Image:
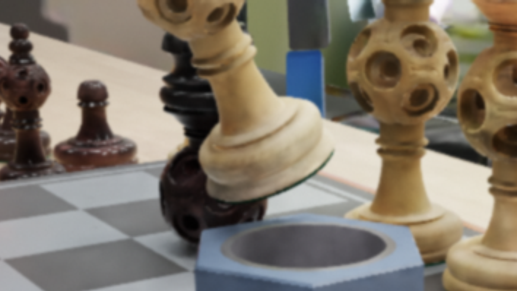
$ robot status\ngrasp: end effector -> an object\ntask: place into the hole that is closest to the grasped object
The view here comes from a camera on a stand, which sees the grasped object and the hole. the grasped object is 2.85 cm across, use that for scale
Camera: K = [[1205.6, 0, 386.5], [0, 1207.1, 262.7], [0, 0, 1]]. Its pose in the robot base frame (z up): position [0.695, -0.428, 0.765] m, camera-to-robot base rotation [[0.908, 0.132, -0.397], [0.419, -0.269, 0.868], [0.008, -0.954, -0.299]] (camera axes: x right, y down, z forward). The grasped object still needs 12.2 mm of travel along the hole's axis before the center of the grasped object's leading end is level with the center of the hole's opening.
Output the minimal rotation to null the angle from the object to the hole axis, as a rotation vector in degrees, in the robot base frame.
[-20, 12, 0]

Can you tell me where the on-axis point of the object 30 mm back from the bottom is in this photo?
[216, 38]

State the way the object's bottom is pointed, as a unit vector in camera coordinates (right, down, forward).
[0.32, 0.81, 0.49]

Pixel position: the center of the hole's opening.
[308, 245]

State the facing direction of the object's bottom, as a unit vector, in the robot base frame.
[0.20, 0.34, -0.92]

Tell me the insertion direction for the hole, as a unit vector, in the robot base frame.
[0.00, 0.00, -1.00]

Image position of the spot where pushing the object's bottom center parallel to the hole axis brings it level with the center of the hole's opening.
[273, 224]

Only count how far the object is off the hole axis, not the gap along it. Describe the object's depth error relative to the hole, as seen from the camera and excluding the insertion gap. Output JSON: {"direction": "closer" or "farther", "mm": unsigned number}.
{"direction": "farther", "mm": 16.0}

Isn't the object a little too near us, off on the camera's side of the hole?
No

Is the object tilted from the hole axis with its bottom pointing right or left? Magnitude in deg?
right, 20°

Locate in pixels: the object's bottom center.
[272, 167]

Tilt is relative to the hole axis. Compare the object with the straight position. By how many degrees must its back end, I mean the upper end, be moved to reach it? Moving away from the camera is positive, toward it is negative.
+12°
